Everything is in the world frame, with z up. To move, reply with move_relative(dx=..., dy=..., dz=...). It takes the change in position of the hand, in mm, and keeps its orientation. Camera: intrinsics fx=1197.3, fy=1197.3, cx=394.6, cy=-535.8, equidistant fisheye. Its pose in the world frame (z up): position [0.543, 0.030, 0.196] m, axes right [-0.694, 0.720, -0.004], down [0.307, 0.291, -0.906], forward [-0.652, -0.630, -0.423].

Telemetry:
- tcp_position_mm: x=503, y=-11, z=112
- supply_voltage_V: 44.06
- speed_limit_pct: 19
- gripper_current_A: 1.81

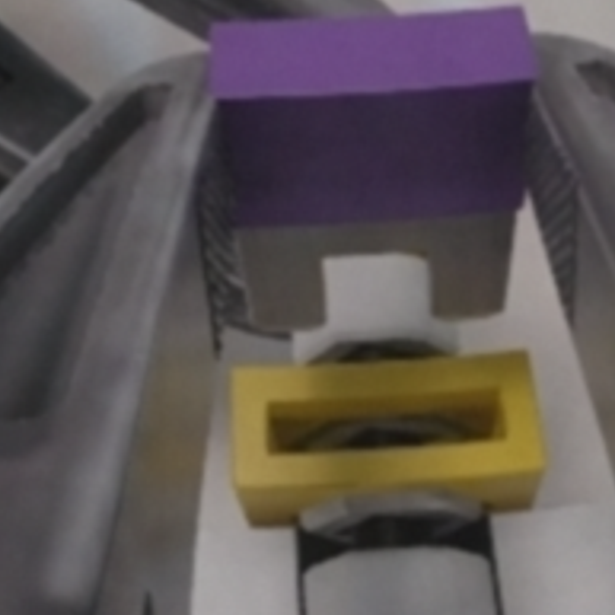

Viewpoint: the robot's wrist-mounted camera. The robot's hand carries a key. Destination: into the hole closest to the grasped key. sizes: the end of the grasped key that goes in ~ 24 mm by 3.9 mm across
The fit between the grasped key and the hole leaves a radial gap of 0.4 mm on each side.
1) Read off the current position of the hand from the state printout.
x=503, y=-11, z=112

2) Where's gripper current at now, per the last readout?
1.81 A

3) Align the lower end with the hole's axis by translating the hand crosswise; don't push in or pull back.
move_relative(dx=4, dy=5, dz=0)
